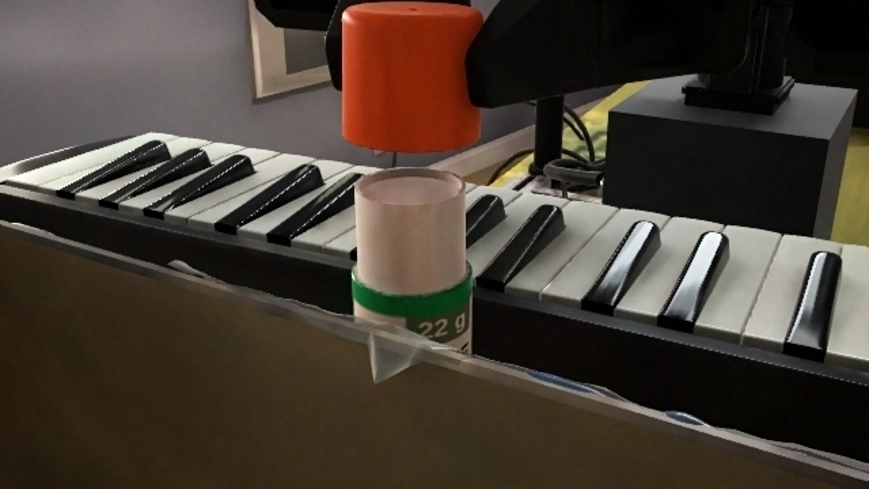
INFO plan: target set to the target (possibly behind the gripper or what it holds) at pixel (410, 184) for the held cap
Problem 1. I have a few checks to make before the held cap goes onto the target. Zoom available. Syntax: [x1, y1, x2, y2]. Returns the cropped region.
[220, 0, 580, 360]
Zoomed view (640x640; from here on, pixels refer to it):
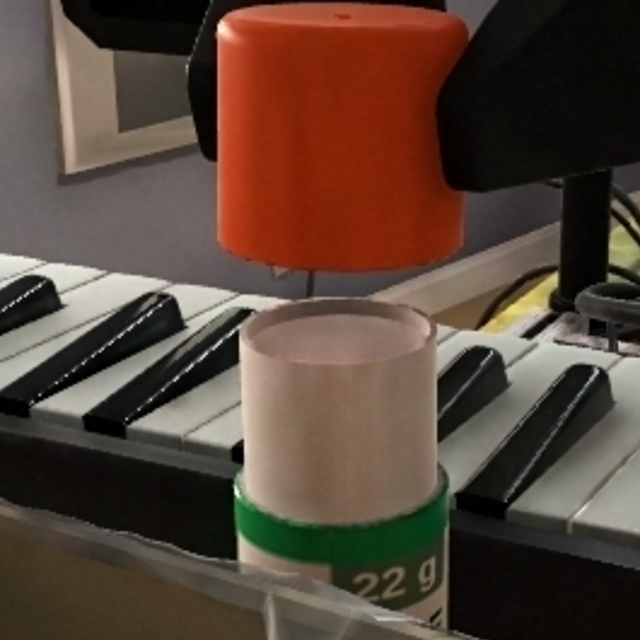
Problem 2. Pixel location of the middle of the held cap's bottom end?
(341, 241)
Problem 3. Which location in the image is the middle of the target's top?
(338, 328)
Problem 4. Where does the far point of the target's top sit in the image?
(337, 296)
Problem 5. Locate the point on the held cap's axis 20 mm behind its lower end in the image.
(343, 48)
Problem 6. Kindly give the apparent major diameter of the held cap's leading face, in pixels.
244 px
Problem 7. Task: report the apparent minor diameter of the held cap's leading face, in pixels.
58 px
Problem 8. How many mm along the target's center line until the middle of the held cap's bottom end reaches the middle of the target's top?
13.7 mm
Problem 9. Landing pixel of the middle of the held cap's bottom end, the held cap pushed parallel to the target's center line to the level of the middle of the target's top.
(343, 361)
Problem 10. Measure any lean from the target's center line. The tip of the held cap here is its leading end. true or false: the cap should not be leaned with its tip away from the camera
false
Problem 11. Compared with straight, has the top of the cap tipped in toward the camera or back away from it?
It has tipped 3 degrees back away from the camera.
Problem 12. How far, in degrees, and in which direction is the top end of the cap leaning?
2° to the right
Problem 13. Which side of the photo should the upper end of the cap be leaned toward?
The left.
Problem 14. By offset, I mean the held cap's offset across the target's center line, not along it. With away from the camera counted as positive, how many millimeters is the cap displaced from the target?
-10.5 mm
